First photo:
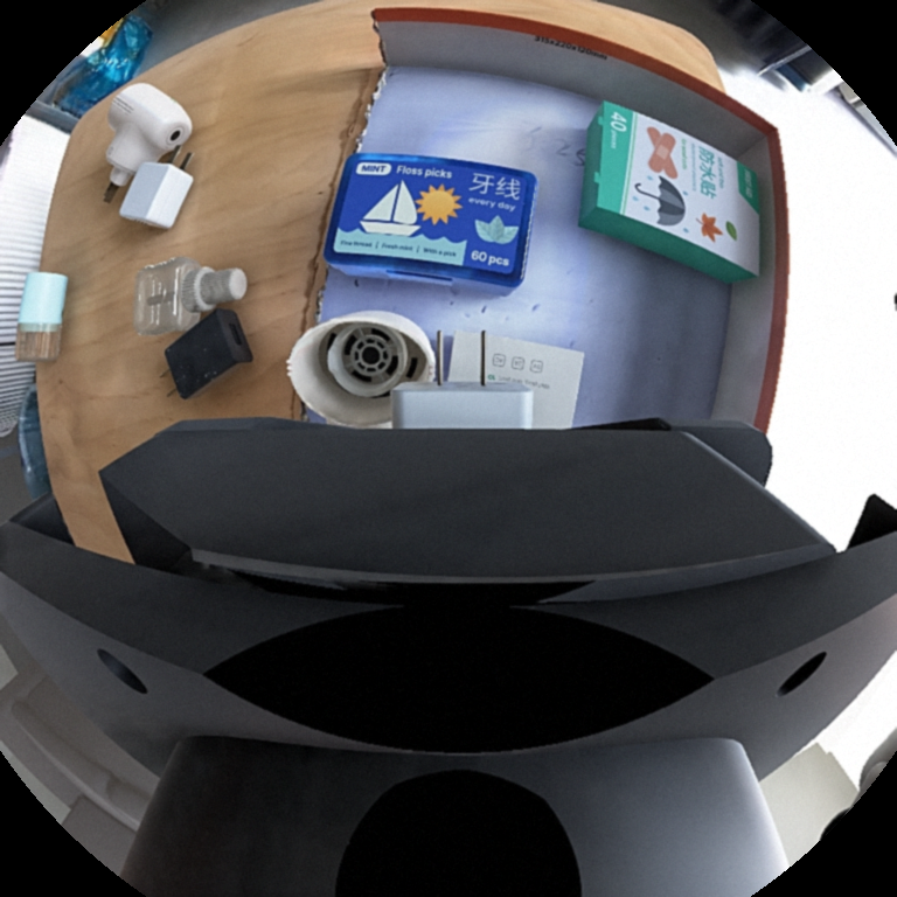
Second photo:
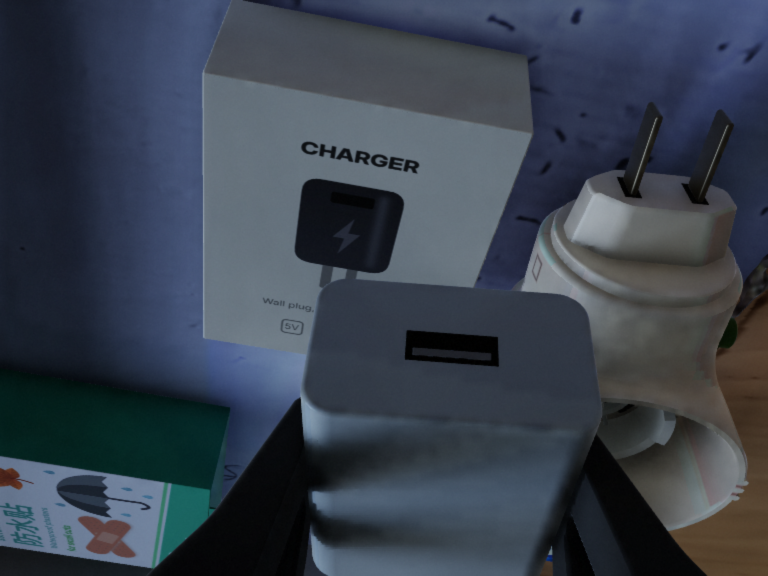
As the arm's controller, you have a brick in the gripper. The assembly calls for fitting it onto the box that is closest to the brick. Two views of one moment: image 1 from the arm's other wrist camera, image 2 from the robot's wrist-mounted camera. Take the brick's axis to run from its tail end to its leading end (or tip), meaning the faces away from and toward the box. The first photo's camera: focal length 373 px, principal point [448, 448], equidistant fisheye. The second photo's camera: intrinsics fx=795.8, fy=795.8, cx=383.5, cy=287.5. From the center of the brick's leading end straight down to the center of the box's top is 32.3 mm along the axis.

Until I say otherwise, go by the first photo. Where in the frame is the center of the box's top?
[508, 425]
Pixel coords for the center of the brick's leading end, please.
[461, 451]
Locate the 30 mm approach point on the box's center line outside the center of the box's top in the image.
[518, 440]
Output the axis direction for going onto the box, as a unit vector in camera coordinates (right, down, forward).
[0.03, -0.23, 0.97]
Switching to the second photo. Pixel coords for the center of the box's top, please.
[342, 252]
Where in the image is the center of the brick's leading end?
[439, 383]
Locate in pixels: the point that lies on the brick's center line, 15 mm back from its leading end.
[437, 460]
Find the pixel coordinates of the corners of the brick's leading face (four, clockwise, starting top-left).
[328, 274], [578, 293], [526, 467], [333, 452]
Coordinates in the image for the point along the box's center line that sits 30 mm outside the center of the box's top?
[324, 375]
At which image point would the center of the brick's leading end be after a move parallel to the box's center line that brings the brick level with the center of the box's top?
[444, 246]
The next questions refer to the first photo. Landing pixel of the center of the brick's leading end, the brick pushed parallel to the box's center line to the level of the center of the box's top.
[461, 433]
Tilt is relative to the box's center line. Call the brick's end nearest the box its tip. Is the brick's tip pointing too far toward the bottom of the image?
No
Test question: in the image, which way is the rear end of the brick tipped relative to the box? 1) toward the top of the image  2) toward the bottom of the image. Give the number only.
2
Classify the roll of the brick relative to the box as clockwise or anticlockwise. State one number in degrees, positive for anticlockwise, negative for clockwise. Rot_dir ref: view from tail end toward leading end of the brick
8
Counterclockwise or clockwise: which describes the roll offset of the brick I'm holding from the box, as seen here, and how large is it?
Counterclockwise, 8°.
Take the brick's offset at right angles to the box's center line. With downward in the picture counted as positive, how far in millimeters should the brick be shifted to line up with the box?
-3.7 mm
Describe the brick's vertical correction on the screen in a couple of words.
Move it up
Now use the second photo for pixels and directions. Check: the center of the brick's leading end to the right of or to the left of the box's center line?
Right
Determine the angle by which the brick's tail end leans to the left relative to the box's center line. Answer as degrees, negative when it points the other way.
0
